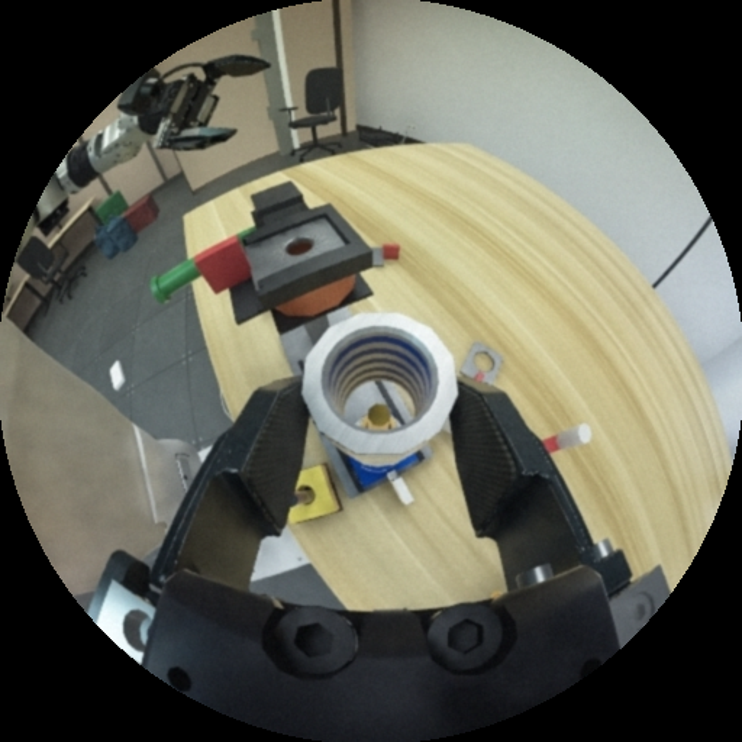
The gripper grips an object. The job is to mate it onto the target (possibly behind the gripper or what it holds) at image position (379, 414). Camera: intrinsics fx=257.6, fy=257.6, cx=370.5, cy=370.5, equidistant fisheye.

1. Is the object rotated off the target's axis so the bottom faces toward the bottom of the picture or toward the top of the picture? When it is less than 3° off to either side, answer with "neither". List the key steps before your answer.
Bottom at (379,414)
30 mm back along its center line: (379,391)
If it were straight, that would be at (381,392)
The difference has a component of 1.1 px toward the top of the picture
At about 2.77 px/mm, that's 1.1 / 2.77 = 0.4 mm
Its upper end leans asin(0.4 / 30) = 1° that way, so its bottom points toward the bottom of the picture
So: neither
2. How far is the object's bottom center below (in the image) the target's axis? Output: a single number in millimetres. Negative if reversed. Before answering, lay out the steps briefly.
Bottom at (379,414), target at (379,414)
Gap along the axis ≈ 12.1 mm
Pushed straight on, it lands at (379,420)
Its miss has a component of 5.2 px toward the bottom of the picture
Scale that way ≈ 1.95 px/mm
Offset = 5.2 / 1.95 = 2.7 mm
So: 2.7
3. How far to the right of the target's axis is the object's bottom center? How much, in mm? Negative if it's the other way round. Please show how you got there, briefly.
Bottom at (379,414), target at (379,414)
Gap along the axis ≈ 12.1 mm
Pushed straight on, it lands at (379,420)
Its miss has a component of 0.5 px left
Scale that way ≈ 2.01 px/mm
Offset = 0.5 / 2.01 = 0.2 mm
So: -0.2
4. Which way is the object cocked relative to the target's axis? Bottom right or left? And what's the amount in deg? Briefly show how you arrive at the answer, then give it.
Bottom at (379,414)
30 mm back along its center line: (379,391)
If it were straight, that would be at (381,392)
The difference has a component of 1.5 px left
At about 2.93 px/mm, that's 1.5 / 2.93 = 0.5 mm
Its upper end leans asin(0.5 / 30) = 1° that way, so its bottom points right
So: 1° right
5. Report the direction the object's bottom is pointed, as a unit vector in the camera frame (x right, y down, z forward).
[0.03, 0.41, 0.91]
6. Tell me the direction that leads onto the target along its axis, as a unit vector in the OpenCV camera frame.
[0.01, 0.40, 0.92]
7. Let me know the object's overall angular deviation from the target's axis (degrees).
1
